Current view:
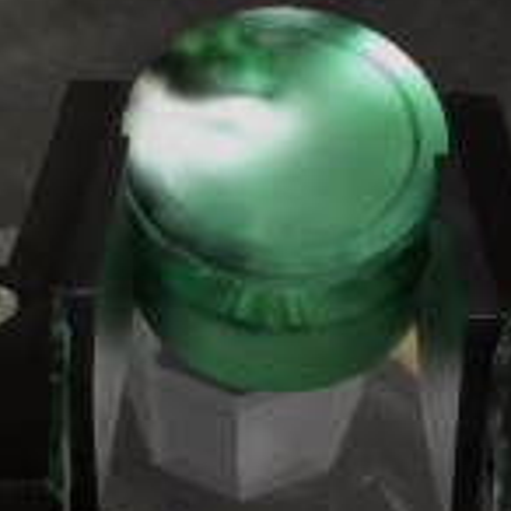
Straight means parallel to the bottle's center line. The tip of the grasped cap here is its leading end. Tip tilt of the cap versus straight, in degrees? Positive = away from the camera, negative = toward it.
+6.3°
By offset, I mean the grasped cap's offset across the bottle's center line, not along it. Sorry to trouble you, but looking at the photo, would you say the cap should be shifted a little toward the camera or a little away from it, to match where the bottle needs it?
toward
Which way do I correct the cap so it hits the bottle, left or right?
left
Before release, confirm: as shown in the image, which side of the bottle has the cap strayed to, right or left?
Right
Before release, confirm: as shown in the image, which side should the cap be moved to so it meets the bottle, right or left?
Left
